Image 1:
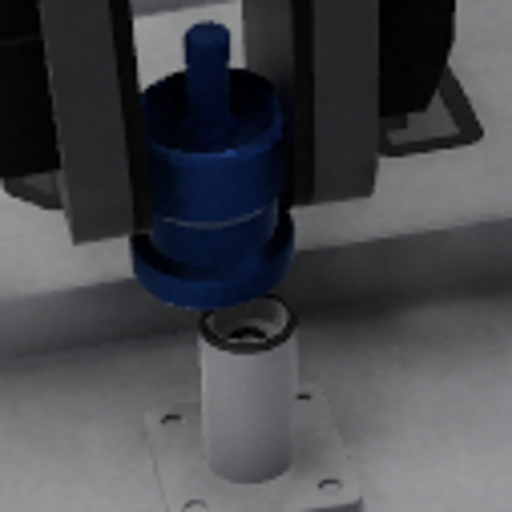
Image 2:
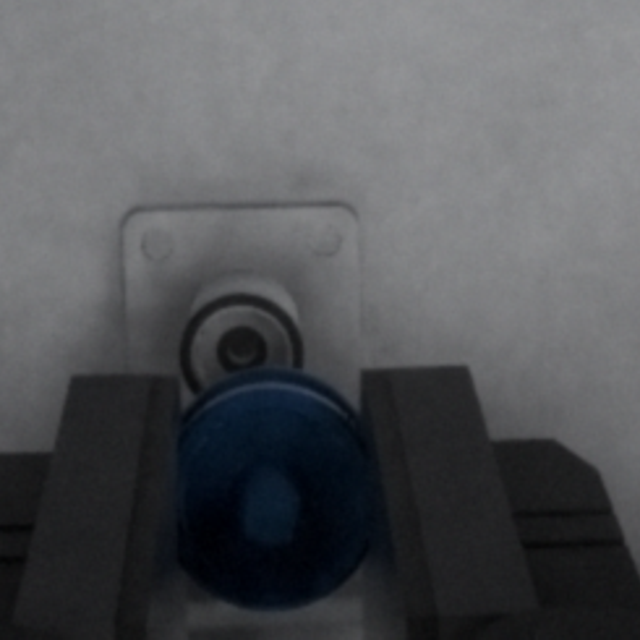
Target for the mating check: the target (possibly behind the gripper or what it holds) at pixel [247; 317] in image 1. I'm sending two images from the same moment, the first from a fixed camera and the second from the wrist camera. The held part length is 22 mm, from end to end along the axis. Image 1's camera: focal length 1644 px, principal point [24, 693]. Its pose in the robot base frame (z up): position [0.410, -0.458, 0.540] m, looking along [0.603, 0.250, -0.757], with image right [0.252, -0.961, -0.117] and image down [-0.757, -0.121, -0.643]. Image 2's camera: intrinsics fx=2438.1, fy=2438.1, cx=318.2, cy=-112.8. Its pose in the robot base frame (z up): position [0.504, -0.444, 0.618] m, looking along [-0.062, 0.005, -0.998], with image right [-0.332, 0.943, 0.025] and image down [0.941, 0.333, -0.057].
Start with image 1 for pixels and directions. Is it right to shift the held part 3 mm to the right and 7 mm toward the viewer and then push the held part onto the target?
No. Swing the held part's back end 4° away from the viewer, pivoting on its leading end. Then make that move, and slide it straight on.
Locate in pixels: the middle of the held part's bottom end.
[212, 259]
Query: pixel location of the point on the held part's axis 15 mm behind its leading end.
[209, 112]
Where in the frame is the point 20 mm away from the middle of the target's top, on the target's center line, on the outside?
[244, 106]
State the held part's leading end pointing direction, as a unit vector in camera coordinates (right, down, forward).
[0.11, 0.59, 0.80]
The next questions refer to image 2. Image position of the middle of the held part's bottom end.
[268, 473]
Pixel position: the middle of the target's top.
[241, 357]
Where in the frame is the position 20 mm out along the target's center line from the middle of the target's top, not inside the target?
[239, 402]
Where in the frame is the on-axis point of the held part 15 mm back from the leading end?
[269, 500]
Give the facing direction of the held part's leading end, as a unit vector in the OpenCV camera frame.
[-0.02, 0.13, 0.99]
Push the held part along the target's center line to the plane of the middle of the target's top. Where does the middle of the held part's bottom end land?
[268, 470]
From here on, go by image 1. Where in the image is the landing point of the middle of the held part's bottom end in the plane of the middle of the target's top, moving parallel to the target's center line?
[212, 269]
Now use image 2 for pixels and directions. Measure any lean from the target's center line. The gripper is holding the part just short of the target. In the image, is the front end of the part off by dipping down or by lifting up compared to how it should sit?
down
